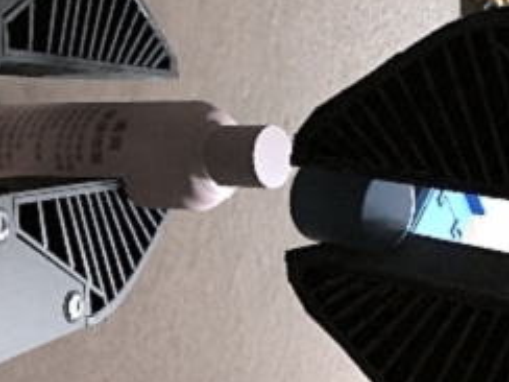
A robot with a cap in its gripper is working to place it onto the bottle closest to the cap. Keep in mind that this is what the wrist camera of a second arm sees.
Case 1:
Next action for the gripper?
Swing the cap's rear end 6° up in the image and 8° away from the camera, pivoting on its leading end. Shift the cap 6.7 mm up in the image and 6.3 mm away from the camera. Then slide it straight on.
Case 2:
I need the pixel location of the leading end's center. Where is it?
(319, 196)
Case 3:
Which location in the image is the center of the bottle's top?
(274, 156)
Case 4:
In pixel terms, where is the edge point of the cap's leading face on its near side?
(286, 195)
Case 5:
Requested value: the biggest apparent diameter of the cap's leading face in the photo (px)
90
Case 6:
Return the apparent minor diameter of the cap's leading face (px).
61
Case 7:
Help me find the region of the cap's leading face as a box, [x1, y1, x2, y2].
[286, 151, 348, 240]
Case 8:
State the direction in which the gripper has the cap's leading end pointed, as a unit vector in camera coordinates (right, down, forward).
[-0.84, -0.14, 0.53]
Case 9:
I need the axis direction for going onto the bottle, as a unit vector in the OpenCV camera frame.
[-0.91, -0.03, 0.41]
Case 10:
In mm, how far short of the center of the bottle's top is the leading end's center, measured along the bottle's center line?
14.4 mm
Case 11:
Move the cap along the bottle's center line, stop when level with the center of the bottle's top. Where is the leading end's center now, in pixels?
(250, 193)
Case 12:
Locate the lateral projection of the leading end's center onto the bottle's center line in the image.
(340, 157)
